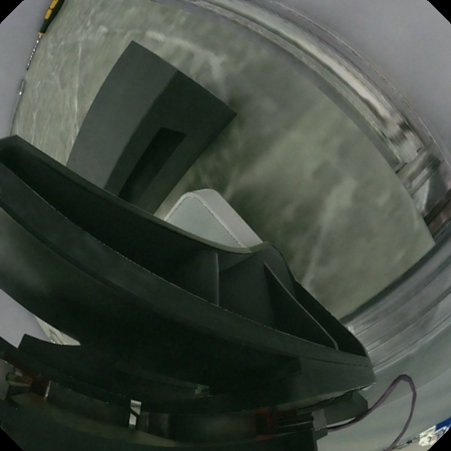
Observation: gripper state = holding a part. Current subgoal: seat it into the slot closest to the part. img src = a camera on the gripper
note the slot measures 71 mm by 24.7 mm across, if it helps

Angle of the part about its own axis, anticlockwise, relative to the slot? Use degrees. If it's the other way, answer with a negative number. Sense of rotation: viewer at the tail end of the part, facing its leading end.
0

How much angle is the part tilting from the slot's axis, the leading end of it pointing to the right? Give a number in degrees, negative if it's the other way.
0

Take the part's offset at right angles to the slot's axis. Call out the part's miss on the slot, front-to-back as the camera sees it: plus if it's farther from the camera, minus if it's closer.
+20 mm

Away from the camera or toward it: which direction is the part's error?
Away from the camera.

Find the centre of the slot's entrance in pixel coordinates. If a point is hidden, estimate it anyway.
(140, 180)

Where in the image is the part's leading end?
(168, 221)

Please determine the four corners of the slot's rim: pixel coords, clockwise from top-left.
(161, 126), (187, 133), (130, 215), (103, 224)

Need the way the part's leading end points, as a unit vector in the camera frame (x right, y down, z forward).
[-0.67, -0.74, 0.06]

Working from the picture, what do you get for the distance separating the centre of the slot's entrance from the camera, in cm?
12.4 cm

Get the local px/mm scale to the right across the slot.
1.7

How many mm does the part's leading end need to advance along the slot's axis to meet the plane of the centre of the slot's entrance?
25 mm

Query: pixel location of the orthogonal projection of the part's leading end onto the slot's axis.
(166, 211)

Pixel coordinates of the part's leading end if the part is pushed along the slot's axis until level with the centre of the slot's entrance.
(145, 194)
